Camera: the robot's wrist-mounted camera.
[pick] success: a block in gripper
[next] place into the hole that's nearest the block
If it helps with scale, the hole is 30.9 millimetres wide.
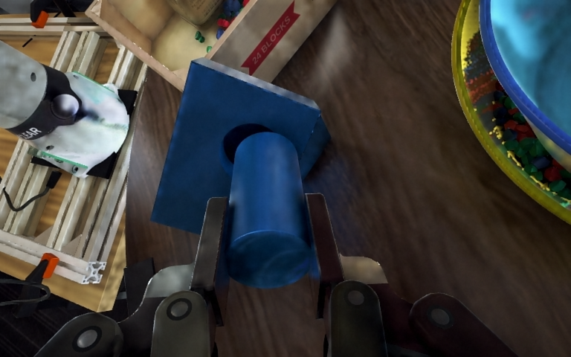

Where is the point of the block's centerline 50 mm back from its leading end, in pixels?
[268, 239]
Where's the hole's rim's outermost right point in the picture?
[283, 157]
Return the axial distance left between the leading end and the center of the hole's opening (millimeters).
4.1 mm
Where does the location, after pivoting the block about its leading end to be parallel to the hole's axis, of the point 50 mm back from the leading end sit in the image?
[266, 211]
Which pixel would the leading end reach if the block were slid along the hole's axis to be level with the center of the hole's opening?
[266, 156]
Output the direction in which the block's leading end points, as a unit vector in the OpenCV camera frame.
[-0.06, -0.61, 0.79]
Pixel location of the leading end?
[266, 159]
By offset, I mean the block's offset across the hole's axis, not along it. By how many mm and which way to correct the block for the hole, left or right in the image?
7.0 mm left
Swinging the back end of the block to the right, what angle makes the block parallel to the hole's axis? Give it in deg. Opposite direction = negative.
-2
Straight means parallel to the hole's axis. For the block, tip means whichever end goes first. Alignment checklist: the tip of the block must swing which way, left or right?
right
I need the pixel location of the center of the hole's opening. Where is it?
[251, 155]
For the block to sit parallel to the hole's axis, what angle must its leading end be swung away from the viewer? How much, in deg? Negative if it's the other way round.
+14
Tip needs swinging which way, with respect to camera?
Away from the camera.
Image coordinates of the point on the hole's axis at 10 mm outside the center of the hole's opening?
[250, 162]
